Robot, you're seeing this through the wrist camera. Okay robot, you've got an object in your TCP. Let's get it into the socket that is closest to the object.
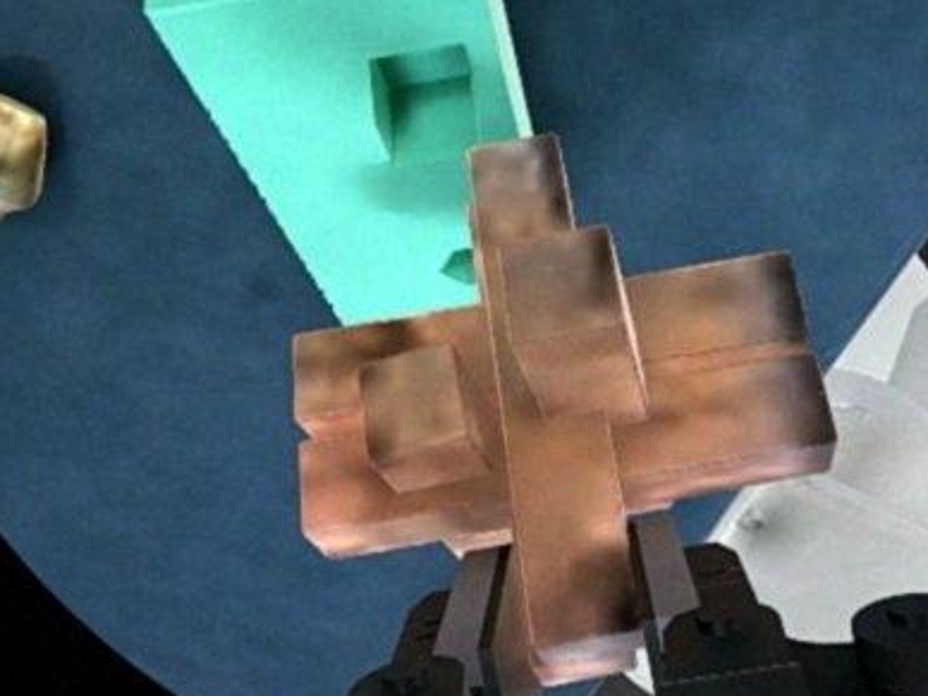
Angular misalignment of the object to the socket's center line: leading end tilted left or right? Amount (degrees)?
1° left
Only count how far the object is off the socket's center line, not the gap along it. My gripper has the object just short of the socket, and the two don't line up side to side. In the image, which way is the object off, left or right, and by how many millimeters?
Right, 12.2 mm
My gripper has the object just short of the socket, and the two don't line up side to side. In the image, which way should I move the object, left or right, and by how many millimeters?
Left, 12.2 mm
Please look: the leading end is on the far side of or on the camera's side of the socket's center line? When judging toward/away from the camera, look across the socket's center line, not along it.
Far side
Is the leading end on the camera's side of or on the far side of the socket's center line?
Far side
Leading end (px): x=515, y=188
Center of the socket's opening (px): x=427, y=109
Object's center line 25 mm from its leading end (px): x=536, y=330
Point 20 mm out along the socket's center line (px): x=437, y=221
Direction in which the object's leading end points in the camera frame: [-0.14, -0.87, 0.48]
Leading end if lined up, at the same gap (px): x=432, y=163
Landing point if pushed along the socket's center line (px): x=508, y=137
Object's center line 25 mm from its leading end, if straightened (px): x=534, y=331
